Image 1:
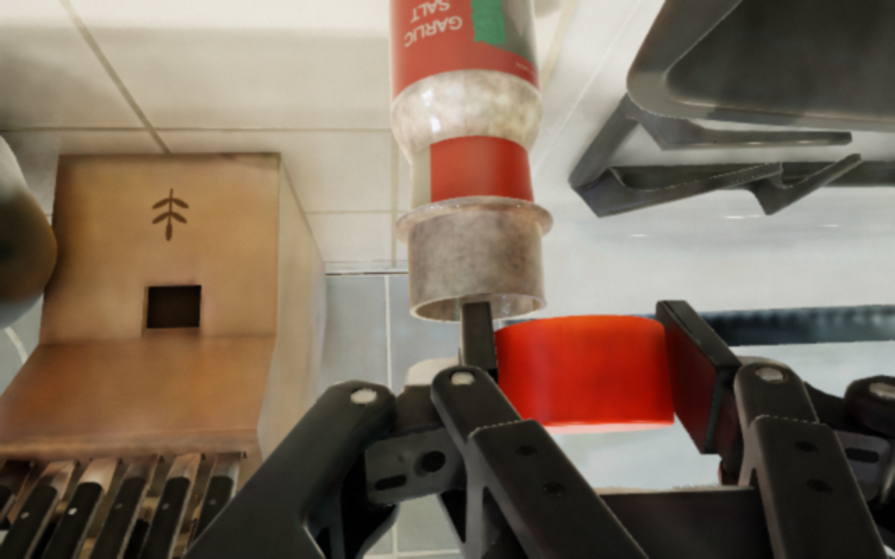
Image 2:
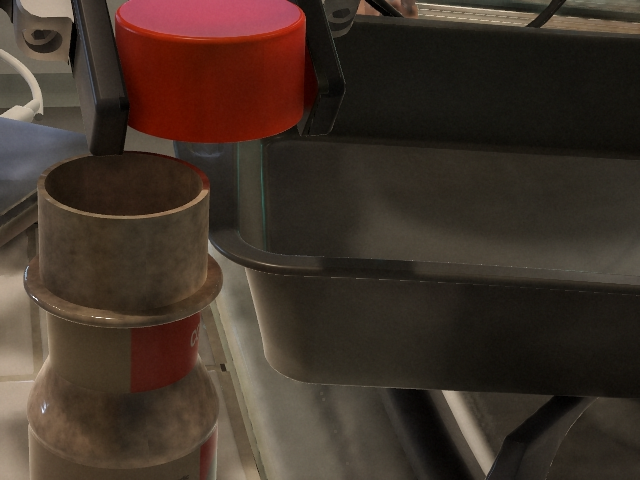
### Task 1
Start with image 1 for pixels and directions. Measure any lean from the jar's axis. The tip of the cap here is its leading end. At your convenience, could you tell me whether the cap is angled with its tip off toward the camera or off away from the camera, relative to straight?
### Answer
Away

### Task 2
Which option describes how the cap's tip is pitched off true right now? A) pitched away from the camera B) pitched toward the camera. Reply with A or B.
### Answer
A

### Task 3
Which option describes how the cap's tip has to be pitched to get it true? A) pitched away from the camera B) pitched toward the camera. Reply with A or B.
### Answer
B

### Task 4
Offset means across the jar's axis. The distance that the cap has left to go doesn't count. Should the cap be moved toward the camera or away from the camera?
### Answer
away from the camera

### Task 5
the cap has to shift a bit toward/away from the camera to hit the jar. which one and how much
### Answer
away, 11.3 mm

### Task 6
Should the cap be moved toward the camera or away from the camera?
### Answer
away from the camera

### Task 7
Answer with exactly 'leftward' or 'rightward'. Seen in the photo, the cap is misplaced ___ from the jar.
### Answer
rightward
